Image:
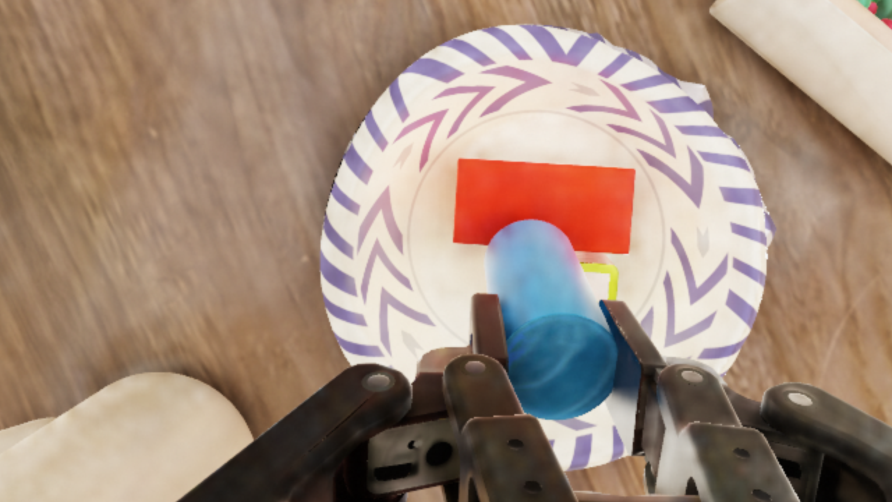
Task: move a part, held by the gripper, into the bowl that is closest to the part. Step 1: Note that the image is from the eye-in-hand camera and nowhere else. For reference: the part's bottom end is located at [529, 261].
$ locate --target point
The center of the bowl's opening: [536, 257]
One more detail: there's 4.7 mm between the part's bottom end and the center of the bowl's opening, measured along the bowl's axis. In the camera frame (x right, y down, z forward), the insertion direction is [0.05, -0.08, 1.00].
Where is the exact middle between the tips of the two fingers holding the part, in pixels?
[544, 329]
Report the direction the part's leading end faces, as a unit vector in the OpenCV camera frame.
[-0.01, -0.31, 0.95]
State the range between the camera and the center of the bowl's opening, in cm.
21.1 cm
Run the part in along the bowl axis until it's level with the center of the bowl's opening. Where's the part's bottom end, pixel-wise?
[528, 258]
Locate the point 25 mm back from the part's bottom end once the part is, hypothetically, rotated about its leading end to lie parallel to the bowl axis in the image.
[534, 277]
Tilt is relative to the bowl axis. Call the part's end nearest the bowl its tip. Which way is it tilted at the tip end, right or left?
left
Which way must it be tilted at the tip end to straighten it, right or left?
right
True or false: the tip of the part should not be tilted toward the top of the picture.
True
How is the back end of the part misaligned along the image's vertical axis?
Tilted down
